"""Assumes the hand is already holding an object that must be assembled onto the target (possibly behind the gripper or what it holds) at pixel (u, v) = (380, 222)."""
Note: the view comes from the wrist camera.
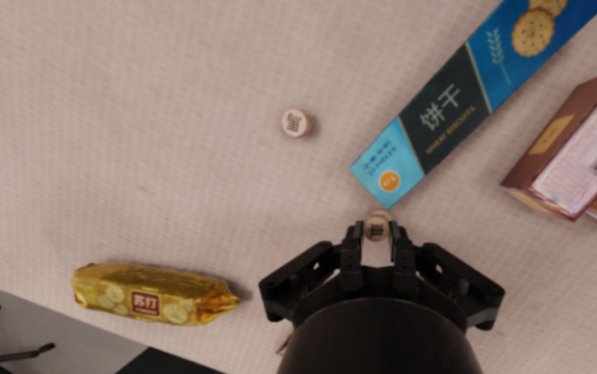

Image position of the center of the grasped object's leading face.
(376, 226)
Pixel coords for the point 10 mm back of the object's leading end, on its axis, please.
(376, 229)
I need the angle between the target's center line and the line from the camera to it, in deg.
14°
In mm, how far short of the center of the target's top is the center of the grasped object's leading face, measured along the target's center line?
Can't tell exactly when looking along the axis: roughly 7 to 31 mm. A side view would help.
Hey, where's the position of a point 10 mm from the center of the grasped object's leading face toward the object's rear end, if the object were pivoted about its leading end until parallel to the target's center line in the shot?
(376, 228)
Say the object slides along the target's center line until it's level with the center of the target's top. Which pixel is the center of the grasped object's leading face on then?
(376, 221)
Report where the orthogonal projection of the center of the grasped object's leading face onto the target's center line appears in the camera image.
(380, 226)
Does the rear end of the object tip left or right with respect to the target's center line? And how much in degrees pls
Right, 1°
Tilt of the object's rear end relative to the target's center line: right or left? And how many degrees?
Right, 1°
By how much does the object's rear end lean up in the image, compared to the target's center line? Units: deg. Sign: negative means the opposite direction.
-5
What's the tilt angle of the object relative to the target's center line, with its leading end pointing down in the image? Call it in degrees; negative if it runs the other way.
-5
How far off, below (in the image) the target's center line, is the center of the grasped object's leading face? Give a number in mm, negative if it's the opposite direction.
0
